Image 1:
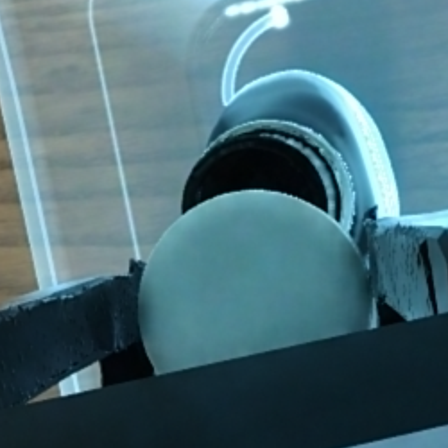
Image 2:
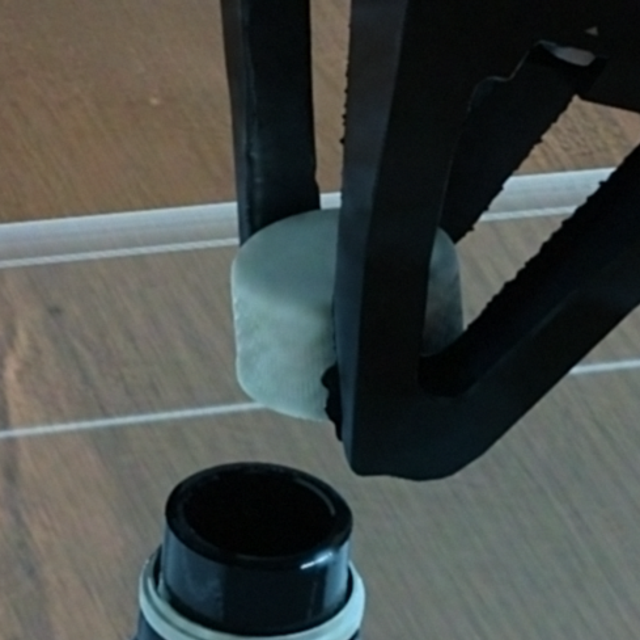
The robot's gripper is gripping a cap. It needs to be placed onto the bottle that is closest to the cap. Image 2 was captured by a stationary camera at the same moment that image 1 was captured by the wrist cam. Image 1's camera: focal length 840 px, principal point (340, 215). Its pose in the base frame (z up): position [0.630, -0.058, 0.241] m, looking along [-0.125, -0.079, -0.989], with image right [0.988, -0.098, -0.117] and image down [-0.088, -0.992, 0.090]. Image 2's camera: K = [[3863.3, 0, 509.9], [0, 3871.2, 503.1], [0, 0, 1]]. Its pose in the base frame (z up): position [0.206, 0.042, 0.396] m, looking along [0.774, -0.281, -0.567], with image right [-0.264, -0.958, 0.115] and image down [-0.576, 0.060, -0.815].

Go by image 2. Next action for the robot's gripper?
Tilt the cap's back end 9.5 deg to the right and 3.5 deg toward the viewer, pivoting on its leading end. Shift the cap 9.9 mm to the left and 8.0 mm toward the viewer. Then guide it straight on.
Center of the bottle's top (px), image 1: (253, 209)
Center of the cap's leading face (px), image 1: (267, 301)
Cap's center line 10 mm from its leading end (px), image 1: (258, 304)
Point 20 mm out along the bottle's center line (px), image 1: (221, 222)
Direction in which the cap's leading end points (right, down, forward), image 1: [0.03, 0.06, 1.00]
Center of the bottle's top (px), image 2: (259, 512)
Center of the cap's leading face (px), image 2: (352, 364)
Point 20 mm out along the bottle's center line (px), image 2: (272, 382)
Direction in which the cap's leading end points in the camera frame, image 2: [0.05, 0.85, 0.52]
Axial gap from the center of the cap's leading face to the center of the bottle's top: 18.7 mm
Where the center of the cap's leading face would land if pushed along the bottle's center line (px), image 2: (339, 484)
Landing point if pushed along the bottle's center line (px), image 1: (290, 279)
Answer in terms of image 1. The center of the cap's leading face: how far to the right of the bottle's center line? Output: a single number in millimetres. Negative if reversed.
6.0
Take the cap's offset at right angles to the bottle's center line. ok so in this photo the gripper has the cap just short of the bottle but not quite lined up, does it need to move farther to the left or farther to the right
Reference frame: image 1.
farther to the left
